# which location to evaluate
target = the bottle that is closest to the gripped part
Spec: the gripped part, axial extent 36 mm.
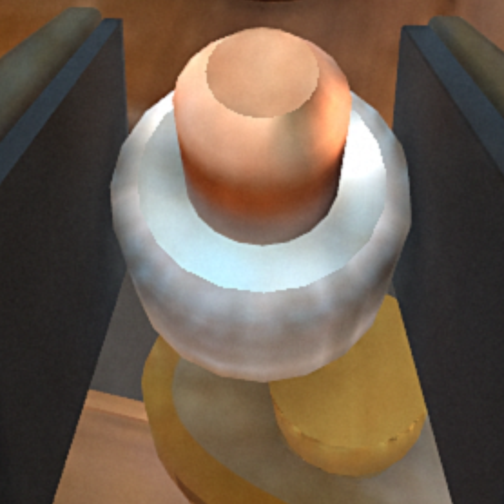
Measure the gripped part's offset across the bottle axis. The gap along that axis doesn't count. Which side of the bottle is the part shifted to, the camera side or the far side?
The far side, 3.3 mm.
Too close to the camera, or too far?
Too far.
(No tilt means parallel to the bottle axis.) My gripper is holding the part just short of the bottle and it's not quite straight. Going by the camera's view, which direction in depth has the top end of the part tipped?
Toward the camera
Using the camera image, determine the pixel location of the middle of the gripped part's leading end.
x=262, y=254
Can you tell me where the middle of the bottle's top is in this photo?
x=350, y=362
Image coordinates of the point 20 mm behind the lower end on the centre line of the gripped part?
x=262, y=170
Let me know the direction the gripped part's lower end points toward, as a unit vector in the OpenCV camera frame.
[-0.03, 0.50, 0.86]
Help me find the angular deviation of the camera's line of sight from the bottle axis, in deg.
21.4°
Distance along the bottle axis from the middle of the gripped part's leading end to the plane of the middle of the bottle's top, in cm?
2.87 cm
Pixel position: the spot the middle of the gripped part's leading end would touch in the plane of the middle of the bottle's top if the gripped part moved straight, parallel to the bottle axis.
x=279, y=346
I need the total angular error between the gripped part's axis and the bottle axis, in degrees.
6.7°
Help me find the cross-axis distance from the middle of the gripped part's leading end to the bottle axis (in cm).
1.08 cm
